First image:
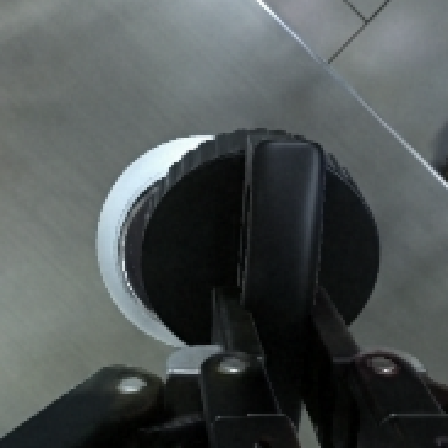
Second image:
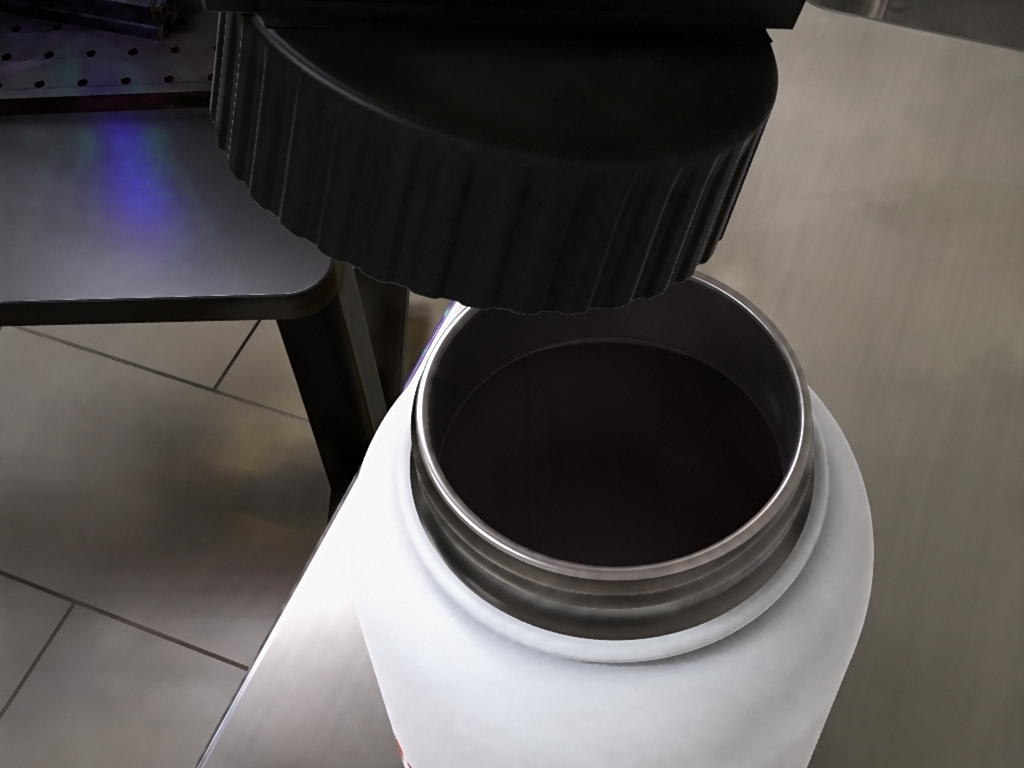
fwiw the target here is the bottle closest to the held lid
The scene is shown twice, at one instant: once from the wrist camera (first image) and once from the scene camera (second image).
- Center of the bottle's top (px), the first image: [197, 255]
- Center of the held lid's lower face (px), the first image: [254, 235]
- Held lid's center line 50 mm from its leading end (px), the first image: [270, 319]
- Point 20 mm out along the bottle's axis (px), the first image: [194, 262]
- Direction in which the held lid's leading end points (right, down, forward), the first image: [0.02, -0.40, 0.91]
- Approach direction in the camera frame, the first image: [0.07, -0.09, 0.99]
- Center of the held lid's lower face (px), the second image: [477, 140]
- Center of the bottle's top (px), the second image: [612, 400]
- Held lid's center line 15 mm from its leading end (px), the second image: [503, 39]
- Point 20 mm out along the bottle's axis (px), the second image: [615, 315]
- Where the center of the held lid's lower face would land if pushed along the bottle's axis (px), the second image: [493, 330]
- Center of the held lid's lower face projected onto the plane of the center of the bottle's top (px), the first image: [251, 225]
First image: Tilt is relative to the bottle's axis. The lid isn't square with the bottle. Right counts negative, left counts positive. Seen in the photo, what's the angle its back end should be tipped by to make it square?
3°
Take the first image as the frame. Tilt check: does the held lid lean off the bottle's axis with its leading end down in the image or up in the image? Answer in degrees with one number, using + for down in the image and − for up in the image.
-18
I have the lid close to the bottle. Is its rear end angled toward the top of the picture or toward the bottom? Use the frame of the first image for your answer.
Bottom
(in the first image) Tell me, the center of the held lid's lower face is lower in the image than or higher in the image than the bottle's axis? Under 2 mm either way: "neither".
Higher
